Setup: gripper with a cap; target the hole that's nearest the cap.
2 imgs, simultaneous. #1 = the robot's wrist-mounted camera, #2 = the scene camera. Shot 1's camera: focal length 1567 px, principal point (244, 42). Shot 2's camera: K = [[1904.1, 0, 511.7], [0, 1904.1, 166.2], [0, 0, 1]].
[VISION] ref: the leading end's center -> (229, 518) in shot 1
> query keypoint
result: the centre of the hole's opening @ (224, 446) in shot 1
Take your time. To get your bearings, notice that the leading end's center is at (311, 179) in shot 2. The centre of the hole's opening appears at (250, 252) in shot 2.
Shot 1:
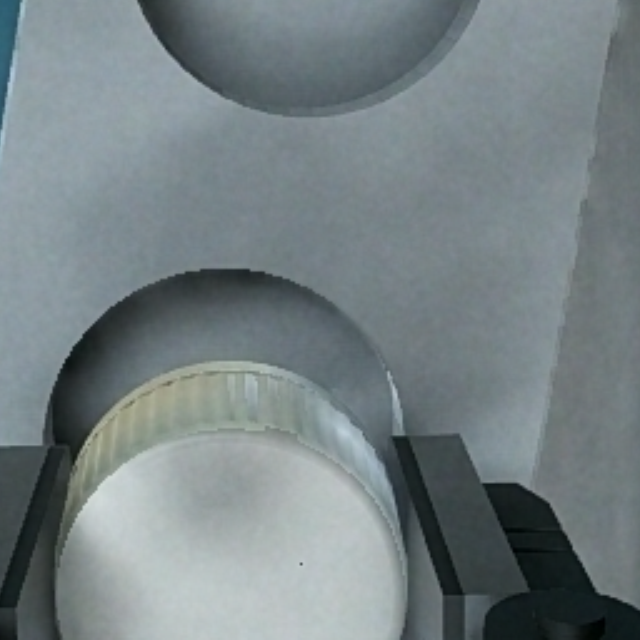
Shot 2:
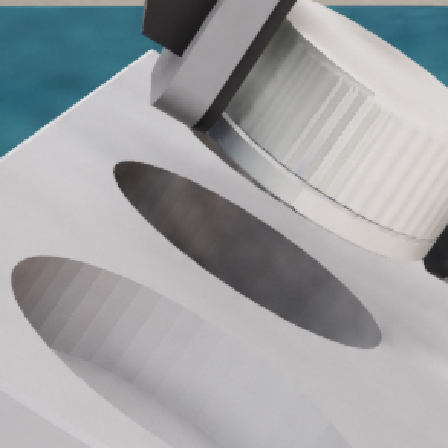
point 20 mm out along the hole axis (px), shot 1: (226, 514)
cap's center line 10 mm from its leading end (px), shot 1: (230, 564)
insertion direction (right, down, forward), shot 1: [-0.02, -0.06, 1.00]
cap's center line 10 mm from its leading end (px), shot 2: (358, 111)
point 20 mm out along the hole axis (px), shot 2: (342, 118)
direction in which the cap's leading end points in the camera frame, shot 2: [-0.57, 0.80, 0.18]
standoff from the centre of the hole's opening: 12.3 mm
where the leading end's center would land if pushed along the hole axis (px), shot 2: (254, 262)
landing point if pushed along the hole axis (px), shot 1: (228, 476)
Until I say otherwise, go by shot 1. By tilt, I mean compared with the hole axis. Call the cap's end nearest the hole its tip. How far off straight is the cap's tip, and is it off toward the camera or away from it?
3.9°, toward the camera
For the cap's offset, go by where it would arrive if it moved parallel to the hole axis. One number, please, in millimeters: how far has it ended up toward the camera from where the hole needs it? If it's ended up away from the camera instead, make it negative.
-3.3 mm
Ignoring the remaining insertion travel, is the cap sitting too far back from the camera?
Yes.
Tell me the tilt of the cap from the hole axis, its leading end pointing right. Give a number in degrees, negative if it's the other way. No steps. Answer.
0.5
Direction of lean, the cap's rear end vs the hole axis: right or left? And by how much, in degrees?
0.5° left
